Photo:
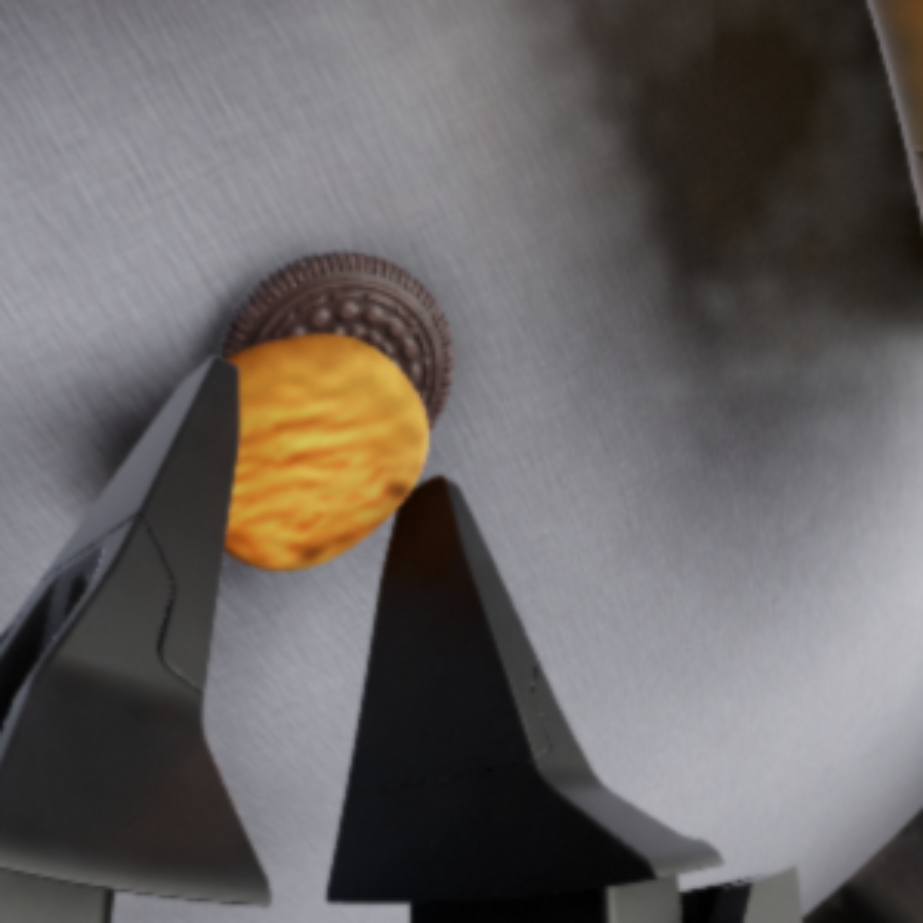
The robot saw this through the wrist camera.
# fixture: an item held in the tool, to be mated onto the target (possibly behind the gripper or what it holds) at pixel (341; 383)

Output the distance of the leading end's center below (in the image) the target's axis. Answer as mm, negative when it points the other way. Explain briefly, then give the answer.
Leading end at (296, 450), target at (341, 383)
Gap along the axis ≈ 5.0 mm
Pushed straight on, it lands at (289, 438)
Its miss has a component of 51.9 px down in the image
Scale that way ≈ 5.41 px/mm
Offset = 51.9 / 5.41 = 9.6 mm
So: 9.6
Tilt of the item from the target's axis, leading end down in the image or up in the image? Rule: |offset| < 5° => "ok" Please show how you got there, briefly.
Leading end at (296, 450)
10 mm back along its center line: (313, 482)
If it were straight, that would be at (310, 476)
The difference has a component of 7.1 px down in the image
At about 5.73 px/mm, that's 7.1 / 5.73 = 1.2 mm
Its back end leans asin(1.2 / 10) = 7° that way, so its leading end points up in the image
So: up
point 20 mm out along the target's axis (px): (379, 425)
